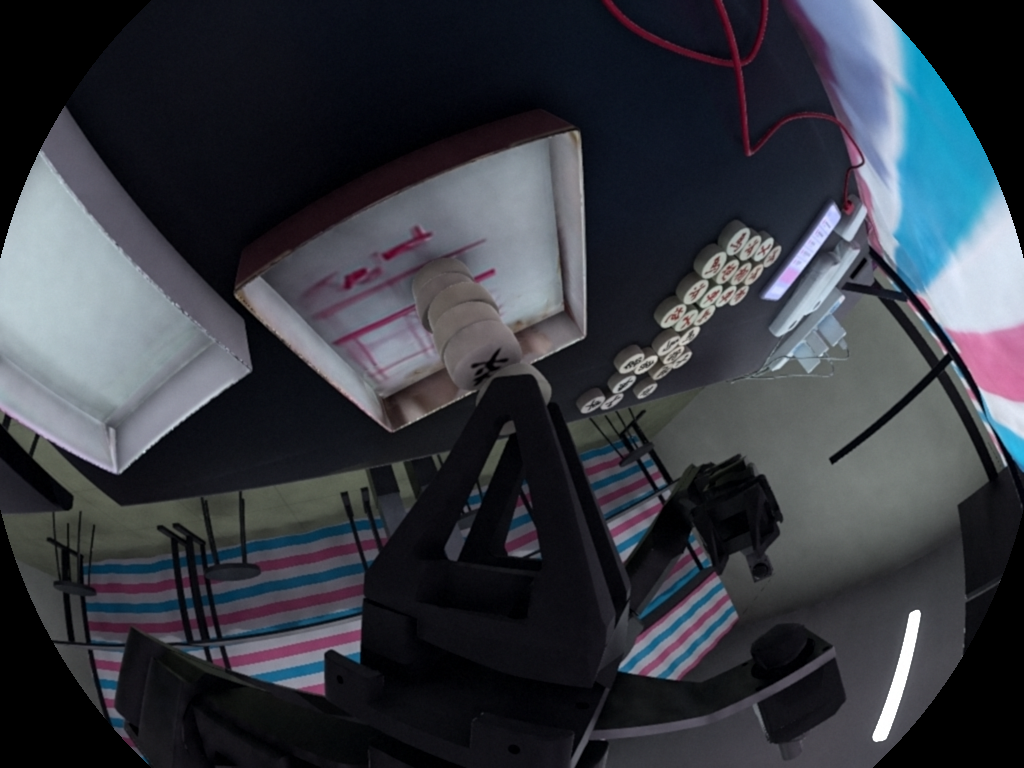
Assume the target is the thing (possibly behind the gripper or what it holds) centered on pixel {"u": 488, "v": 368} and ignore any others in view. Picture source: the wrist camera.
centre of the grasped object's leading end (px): [506, 390]
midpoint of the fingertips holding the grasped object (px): [528, 391]
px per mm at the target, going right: 2.9
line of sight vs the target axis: 57.3°
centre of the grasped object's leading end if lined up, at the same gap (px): [494, 379]
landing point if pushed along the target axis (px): [500, 380]

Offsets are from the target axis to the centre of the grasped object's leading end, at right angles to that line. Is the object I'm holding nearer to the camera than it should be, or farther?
It's farther than it should be.

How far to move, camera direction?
11 mm toward the camera.

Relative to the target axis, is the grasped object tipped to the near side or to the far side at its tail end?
near side

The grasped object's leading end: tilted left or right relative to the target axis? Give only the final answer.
left

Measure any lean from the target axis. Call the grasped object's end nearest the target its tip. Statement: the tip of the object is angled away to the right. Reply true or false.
false
